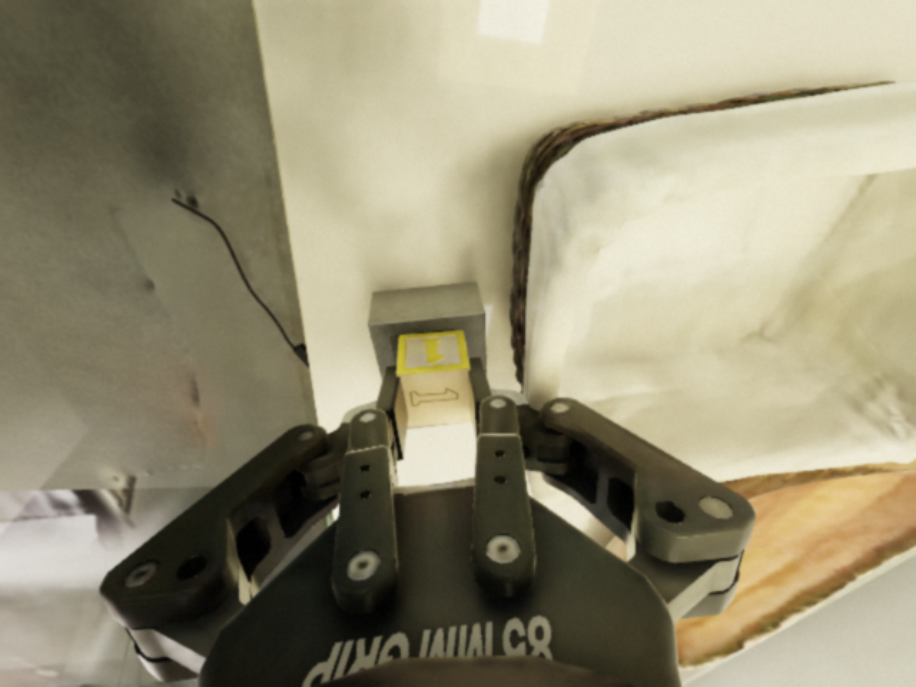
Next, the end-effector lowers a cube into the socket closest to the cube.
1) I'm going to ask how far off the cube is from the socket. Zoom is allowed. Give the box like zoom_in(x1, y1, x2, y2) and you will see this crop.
zoom_in(350, 290, 510, 450)
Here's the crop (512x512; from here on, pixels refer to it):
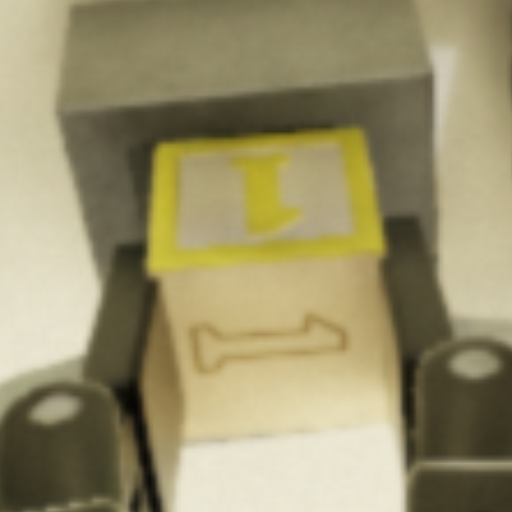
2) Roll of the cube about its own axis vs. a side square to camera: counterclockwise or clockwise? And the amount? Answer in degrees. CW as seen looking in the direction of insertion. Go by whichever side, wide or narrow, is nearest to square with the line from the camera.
Counterclockwise, 2°
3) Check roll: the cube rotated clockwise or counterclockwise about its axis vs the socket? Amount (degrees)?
Clockwise, 2°
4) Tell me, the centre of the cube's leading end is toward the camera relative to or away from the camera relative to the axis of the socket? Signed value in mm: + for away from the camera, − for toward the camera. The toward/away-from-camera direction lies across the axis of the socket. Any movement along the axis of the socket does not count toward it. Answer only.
-1.8
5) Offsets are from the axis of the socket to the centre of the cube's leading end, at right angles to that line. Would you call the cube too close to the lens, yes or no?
Yes
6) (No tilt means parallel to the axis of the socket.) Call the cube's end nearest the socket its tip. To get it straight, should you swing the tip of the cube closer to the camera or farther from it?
closer
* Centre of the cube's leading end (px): (266, 218)
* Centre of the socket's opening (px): (243, 216)
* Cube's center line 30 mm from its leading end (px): (272, 353)
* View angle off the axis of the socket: 40°
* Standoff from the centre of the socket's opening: 2.9 mm
